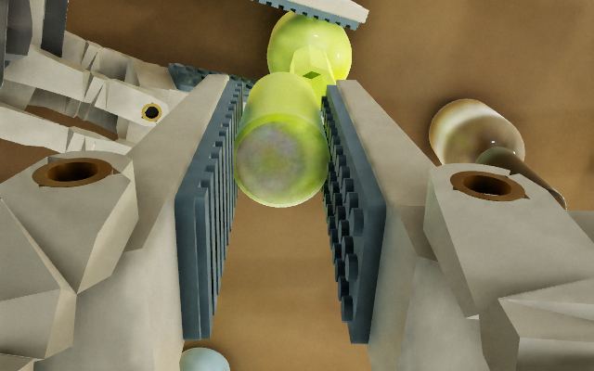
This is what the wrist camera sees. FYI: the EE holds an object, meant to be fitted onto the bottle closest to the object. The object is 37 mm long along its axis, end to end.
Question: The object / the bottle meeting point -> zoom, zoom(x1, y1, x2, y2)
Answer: zoom(200, 20, 370, 190)
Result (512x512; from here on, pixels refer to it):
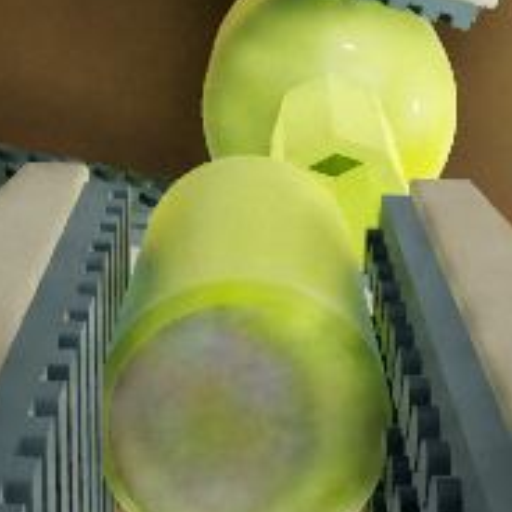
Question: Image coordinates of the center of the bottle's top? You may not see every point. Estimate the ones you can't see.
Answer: [339, 208]
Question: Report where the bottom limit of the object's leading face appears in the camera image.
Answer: [249, 359]
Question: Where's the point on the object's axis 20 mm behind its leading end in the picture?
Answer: [245, 339]
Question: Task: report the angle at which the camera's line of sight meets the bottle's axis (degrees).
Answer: 14
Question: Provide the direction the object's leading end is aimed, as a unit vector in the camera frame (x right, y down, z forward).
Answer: [-0.02, -0.42, 0.91]
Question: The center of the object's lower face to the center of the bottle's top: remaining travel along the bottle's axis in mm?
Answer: Hard to tell from nearly end-on: roughly 9 to 23 mm. A side view would help.
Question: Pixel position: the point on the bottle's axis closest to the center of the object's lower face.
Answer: [346, 261]
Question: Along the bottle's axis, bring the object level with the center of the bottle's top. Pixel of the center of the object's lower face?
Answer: [252, 205]
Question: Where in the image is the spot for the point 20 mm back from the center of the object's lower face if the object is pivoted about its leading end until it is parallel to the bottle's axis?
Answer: [241, 343]
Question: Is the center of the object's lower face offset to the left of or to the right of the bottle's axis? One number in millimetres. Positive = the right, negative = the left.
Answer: -7.8
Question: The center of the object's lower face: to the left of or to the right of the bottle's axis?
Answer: left
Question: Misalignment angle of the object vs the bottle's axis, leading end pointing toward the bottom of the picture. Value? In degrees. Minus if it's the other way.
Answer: 1
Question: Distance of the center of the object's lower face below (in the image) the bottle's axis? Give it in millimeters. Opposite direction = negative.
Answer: -0.3
